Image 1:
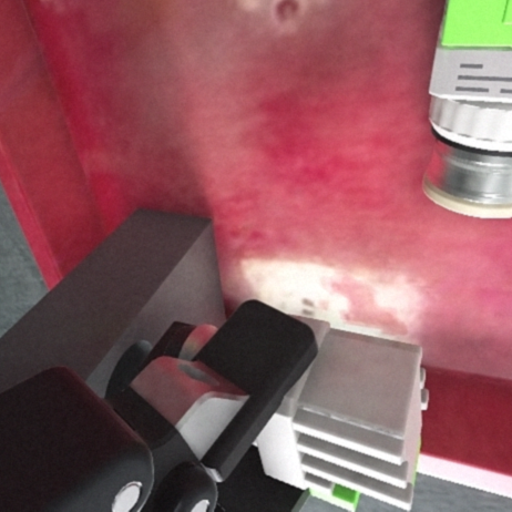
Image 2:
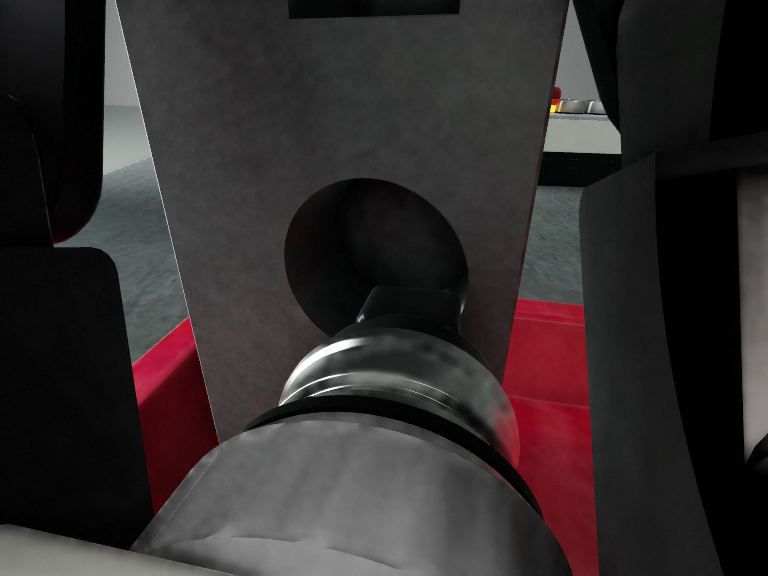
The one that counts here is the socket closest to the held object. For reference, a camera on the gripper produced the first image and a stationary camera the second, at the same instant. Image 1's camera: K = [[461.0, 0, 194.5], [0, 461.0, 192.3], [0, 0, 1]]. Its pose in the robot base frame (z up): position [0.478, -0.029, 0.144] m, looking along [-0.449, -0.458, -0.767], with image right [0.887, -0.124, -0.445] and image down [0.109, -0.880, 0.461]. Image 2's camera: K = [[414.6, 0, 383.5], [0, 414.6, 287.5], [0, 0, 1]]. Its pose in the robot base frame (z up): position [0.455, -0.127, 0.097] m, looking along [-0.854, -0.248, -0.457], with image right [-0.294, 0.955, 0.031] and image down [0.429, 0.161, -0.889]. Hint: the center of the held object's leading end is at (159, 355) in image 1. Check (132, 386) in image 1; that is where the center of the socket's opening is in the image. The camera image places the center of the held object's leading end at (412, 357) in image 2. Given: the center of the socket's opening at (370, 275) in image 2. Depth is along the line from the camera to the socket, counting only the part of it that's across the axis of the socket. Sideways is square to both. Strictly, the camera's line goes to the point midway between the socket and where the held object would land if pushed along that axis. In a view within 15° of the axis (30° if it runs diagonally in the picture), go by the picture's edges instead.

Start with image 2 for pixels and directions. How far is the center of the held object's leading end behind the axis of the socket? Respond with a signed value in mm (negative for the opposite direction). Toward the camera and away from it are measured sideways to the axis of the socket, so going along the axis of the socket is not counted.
3.5

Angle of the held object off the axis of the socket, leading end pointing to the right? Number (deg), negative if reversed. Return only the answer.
-4

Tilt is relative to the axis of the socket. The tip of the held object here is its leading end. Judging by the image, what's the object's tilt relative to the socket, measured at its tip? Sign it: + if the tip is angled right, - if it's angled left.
-4°

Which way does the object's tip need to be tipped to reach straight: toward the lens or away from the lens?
Toward the lens, by 6°.

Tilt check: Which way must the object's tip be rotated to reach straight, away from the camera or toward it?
The tip must be rotated 6° toward the camera.

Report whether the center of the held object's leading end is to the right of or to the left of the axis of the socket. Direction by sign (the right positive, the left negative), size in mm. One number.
10.8

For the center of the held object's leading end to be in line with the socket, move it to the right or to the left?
left
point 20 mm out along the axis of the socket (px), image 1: (189, 407)
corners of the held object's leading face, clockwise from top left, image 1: (173, 318), (182, 344), (145, 395), (134, 368)
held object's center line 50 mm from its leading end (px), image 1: (321, 402)
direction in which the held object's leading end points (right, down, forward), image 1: [-0.84, -0.04, 0.54]
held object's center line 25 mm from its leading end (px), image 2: (373, 526)
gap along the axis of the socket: 7.3 mm
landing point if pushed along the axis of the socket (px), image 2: (423, 330)
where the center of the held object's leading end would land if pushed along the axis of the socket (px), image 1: (140, 349)
